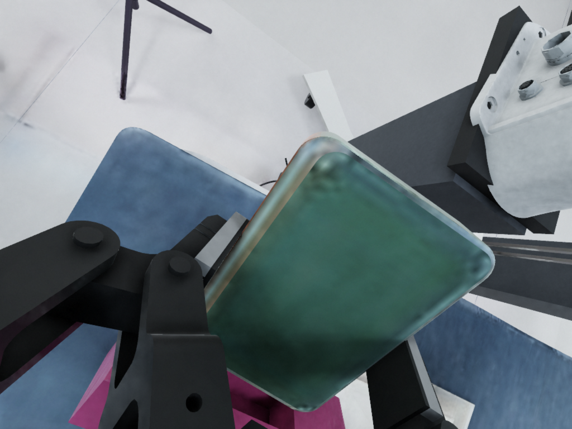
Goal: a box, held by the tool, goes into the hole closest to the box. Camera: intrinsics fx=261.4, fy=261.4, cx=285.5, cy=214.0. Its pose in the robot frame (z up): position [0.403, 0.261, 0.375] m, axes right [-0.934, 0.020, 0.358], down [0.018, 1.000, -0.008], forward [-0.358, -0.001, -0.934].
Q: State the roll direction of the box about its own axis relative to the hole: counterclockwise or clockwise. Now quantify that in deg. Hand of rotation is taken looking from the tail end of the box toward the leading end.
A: Clockwise, 9°

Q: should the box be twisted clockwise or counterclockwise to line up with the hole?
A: counterclockwise

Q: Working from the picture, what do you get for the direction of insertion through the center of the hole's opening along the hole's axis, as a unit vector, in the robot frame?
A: [0.51, 0.69, -0.52]

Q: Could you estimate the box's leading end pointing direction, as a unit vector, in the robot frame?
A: [0.39, 0.73, -0.56]

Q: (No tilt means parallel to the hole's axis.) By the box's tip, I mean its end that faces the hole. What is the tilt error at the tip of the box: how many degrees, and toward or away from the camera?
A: 7° away from the camera

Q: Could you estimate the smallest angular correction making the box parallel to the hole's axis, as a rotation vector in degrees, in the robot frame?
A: [1, -5, -6]

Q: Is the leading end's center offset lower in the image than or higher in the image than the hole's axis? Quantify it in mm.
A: Higher, 7 mm

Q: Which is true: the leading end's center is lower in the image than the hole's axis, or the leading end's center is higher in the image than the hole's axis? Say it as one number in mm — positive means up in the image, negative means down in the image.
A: +7

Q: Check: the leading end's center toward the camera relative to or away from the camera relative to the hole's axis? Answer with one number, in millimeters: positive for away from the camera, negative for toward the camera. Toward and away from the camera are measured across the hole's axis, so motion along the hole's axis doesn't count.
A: -3

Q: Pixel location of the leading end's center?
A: [246, 360]

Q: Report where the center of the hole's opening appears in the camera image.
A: [238, 385]

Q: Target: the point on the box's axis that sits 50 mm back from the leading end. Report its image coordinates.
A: [304, 297]

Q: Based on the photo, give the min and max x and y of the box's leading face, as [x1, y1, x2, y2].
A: [178, 311, 302, 414]

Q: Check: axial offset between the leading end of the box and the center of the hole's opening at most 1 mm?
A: No

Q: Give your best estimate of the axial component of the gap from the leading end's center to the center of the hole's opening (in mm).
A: 17 mm

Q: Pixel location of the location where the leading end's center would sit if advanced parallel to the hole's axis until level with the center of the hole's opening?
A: [227, 377]
